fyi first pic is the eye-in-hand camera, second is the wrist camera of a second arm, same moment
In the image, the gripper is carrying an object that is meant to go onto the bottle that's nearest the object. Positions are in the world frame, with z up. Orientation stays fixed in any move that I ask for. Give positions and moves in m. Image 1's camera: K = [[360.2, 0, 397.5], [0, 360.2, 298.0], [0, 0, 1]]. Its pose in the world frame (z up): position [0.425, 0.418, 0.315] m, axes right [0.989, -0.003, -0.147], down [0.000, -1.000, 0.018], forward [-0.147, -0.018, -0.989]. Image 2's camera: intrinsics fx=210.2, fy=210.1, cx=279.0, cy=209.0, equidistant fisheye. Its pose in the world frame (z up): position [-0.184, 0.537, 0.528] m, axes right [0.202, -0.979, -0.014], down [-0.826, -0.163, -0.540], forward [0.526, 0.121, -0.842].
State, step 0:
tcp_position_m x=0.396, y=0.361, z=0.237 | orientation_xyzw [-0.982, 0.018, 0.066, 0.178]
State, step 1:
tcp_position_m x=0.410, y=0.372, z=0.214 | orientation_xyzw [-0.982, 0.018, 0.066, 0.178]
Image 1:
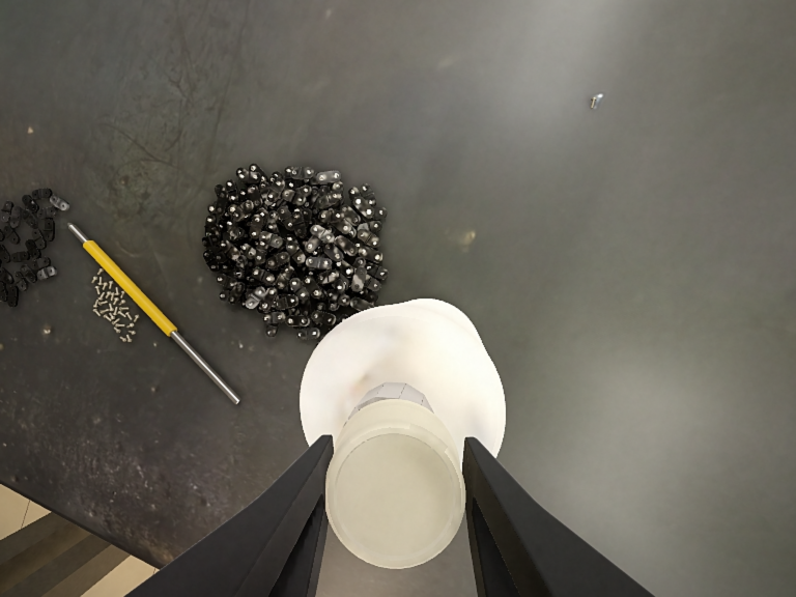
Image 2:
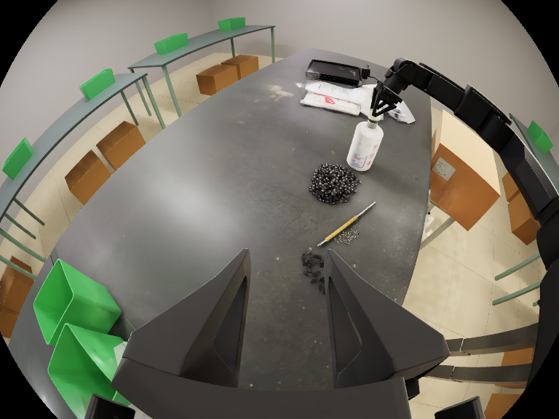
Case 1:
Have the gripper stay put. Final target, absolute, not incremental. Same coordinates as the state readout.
x=0.410, y=0.372, z=0.214
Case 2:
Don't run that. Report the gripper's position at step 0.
x=0.396, y=0.361, z=0.237
